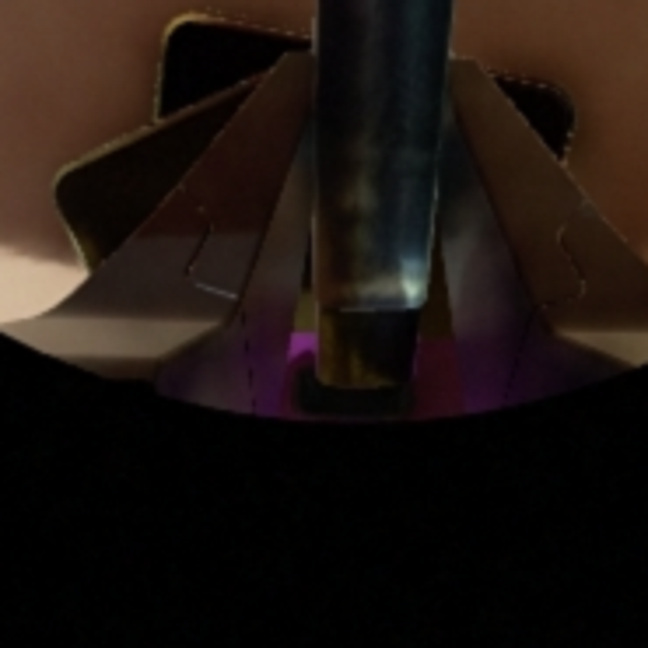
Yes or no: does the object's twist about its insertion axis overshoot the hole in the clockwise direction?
No
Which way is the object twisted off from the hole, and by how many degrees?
Counterclockwise, 4.8°
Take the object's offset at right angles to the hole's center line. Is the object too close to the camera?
No.
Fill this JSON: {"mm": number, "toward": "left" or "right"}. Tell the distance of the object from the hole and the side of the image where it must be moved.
{"mm": 1.9, "toward": "left"}
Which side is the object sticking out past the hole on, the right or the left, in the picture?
right
